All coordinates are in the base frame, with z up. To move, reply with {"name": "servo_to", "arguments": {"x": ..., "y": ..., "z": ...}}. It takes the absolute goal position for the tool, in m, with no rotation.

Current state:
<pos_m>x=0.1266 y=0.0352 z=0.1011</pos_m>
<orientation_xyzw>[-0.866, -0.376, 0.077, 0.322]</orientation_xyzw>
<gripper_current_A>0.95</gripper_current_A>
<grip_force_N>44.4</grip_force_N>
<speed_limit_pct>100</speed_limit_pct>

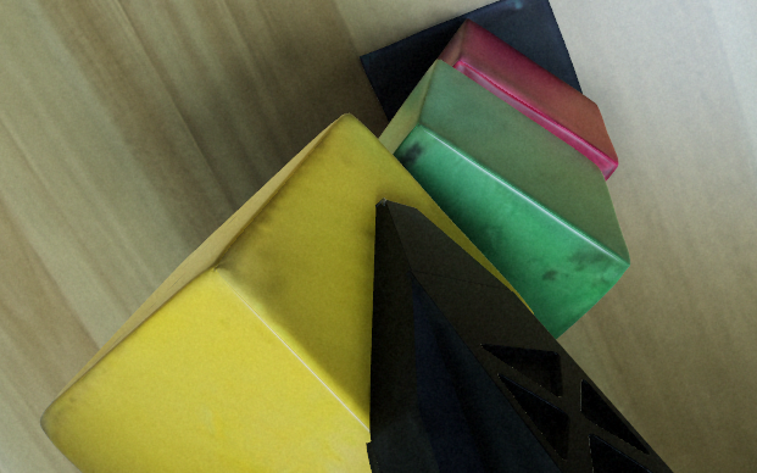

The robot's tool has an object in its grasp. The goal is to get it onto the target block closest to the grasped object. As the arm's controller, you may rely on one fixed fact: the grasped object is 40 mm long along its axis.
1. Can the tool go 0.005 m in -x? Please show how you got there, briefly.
Now at x=0.1266 y=0.0352 z=0.1011
Move by x=-0.0050 y=0.0000 z=0.0000
x: 0.1266 - 0.0050 = 0.1216
y: 0.0352 + 0.0000 = 0.0352
z: 0.1011 + 0.0000 = 0.1011
Answer: {"name": "servo_to", "arguments": {"x": 0.1216, "y": 0.0352, "z": 0.1011}}
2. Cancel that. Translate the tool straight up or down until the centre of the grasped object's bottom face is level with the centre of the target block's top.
{"name": "servo_to", "arguments": {"x": 0.1266, "y": 0.0352, "z": 0.0913}}
